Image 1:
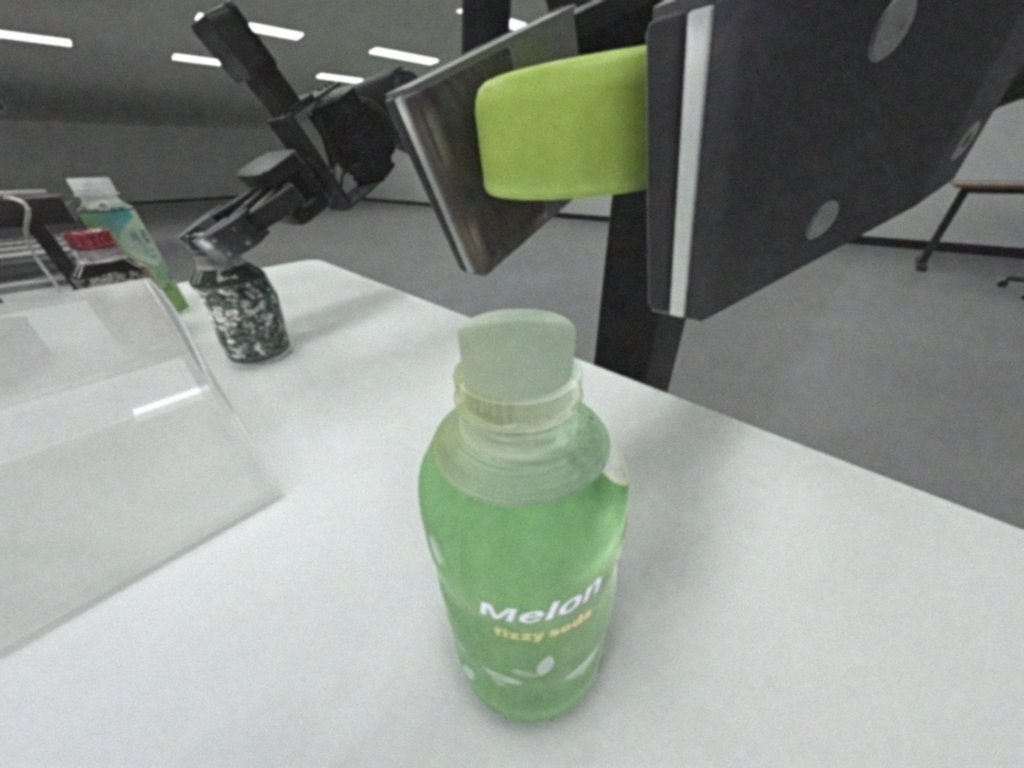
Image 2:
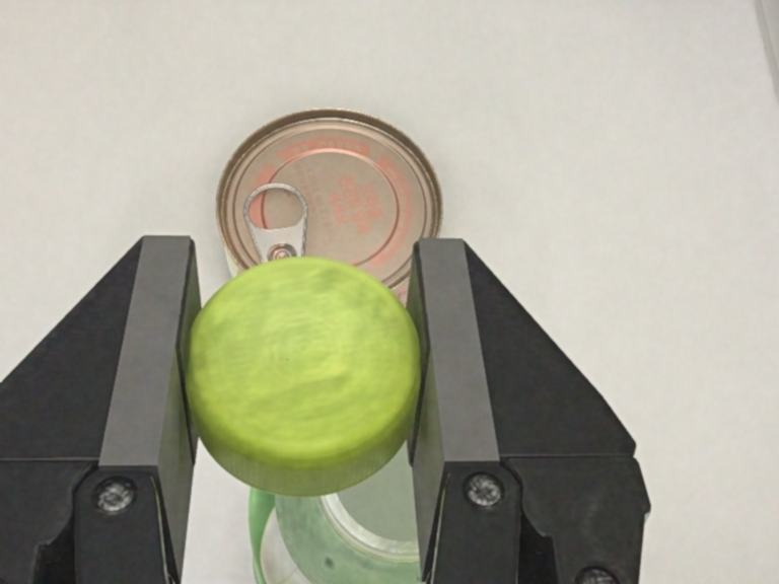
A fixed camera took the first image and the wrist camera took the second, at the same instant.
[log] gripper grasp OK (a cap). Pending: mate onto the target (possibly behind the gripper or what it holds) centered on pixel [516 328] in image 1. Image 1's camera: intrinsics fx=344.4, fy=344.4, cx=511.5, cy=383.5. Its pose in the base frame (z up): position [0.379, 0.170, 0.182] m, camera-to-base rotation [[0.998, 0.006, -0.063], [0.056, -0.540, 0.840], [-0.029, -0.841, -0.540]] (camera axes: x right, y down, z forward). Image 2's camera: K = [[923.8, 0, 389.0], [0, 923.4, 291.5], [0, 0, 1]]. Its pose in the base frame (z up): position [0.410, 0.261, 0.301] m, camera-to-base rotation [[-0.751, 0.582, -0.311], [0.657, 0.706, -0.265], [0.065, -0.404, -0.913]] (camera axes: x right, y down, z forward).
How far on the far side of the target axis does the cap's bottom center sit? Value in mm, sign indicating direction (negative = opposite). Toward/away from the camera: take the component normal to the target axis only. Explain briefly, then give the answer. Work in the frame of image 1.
Image 1: bottom at (590, 174), target at (516, 328)
Image 2: bottom at (305, 389), target at (410, 451)
Let g be the gap along the axis, d the offset away from image 1's camera, and s the offset to the right in image 1
s ≈ 12.3 mm
In image 1 it looks 21.7 mm out along the axis: 0.92 g + 0.4 d - 0.03 s = 21.7
In image 2 it looks -16.3 mm across the axis (right is positive): 0.85 d - 0.52 s = -16.3
Solving: g = 29.1 mm, d = -11.7 mm
Final answer: -11.7
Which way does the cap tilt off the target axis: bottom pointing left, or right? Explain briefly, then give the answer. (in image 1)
Bottom at (590, 174)
10 mm back along its center line: (592, 83)
If it were straight, that would be at (598, 83)
The difference has a component of 6.7 px left
At about 8.0 px/mm, that's 6.7 / 8.0 = 0.8 mm
Its tail end leans asin(0.8 / 10) = 5° that way, so its bottom points right
Final answer: right
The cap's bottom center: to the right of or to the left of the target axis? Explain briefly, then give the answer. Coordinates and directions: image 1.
Bottom at (590, 174), target at (516, 328)
Gap along the axis ≈ 29.2 mm
Pushed straight on, it lands at (576, 354)
Its miss has a component of 60.2 px right
Scale that way ≈ 4.88 px/mm
Offset = 60.2 / 4.88 = 12.3 mm
Final answer: right
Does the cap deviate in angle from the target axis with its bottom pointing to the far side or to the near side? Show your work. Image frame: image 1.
Bottom at (590, 174)
10 mm back along its center line: (592, 83)
If it were straight, that would be at (598, 83)
The difference has a component of 1.9 px to the near side
At about 1.75 px/mm, that's 1.9 / 1.75 = 1.1 mm
Its tail end leans asin(1.1 / 10) = 6° that way, so its bottom points to the far side
Final answer: far side
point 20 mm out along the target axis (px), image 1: (513, 231)
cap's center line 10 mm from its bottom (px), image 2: (303, 354)
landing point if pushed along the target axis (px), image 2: (308, 443)
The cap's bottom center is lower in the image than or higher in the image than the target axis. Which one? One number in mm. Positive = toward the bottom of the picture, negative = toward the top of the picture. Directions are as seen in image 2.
-1.1
